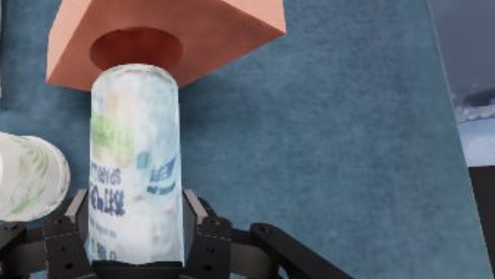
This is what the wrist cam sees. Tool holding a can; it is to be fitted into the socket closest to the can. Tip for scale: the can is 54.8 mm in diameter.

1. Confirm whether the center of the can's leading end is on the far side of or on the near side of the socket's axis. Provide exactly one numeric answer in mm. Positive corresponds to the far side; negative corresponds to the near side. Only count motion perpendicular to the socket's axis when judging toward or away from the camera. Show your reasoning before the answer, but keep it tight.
Leading end at [134, 81], socket at [135, 56]
Gap along the axis ≈ 12.6 mm
Pushed straight in, it lands at [134, 63]
Its miss has a component of 6.9 px to the far side
Scale that way ≈ 0.79 px/mm
Offset = 6.9 / 0.79 = 8.7 mm
Answer: 8.7

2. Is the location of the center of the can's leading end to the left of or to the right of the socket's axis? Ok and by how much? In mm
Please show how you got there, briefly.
Leading end at [134, 81], socket at [135, 56]
Gap along the axis ≈ 12.6 mm
Pushed straight in, it lands at [134, 63]
Its miss has a component of 1.6 px left
Scale that way ≈ 1.56 px/mm
Offset = 1.6 / 1.56 = 1.0 mm
Answer: Left, 1.0 mm

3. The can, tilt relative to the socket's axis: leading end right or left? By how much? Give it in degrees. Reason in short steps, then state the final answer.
Leading end at [134, 81]
50 mm back along its center line: [134, 157]
If it were straight, that would be at [134, 157]
The difference has a component of 0.1 px left
At about 1.62 px/mm, that's 0.1 / 1.62 = 0.1 mm
Its rear end leans asin(0.1 / 50) = 0° that way
Answer: 0 degrees

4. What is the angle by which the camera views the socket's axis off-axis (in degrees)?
61 degrees

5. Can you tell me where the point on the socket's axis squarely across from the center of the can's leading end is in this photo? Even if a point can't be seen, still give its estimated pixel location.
[136, 75]

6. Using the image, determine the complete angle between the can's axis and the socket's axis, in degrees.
0 degrees
